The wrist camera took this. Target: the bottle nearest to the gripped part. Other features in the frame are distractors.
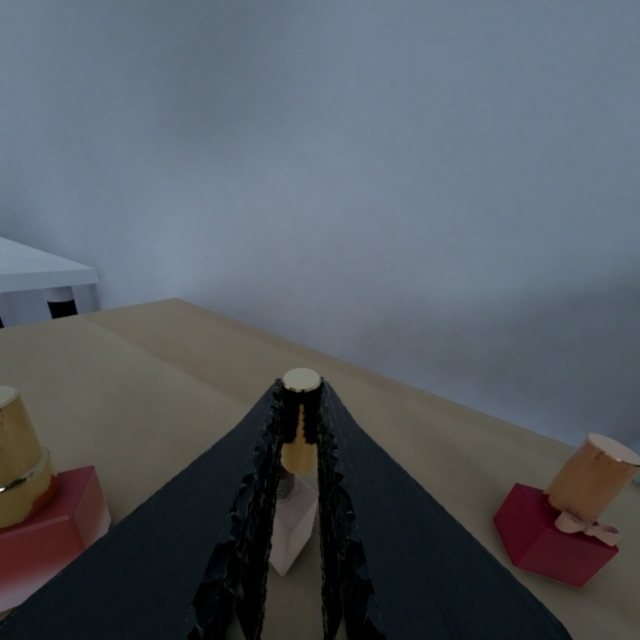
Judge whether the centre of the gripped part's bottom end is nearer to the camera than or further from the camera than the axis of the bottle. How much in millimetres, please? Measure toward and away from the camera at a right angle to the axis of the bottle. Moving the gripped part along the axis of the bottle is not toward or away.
Further, 0.5 mm
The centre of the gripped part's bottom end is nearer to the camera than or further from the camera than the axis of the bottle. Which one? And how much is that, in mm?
Further, 0.5 mm
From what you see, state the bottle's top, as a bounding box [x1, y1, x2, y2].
[271, 461, 295, 484]
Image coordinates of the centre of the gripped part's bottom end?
[300, 455]
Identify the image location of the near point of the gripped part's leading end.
[298, 474]
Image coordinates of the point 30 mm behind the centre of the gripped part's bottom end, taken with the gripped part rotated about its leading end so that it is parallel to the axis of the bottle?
[308, 399]
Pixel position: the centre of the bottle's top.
[283, 472]
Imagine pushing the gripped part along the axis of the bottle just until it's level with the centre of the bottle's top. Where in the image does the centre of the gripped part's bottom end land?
[297, 472]
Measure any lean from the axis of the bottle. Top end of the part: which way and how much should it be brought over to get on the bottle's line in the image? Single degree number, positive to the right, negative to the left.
5°
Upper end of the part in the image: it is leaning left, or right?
left
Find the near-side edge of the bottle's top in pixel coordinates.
[281, 484]
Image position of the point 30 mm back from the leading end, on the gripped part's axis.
[301, 398]
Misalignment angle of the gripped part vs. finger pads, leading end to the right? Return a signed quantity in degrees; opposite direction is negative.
0
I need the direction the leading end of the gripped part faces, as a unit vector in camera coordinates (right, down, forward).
[-0.04, 0.93, 0.35]
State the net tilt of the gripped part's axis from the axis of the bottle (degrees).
5°
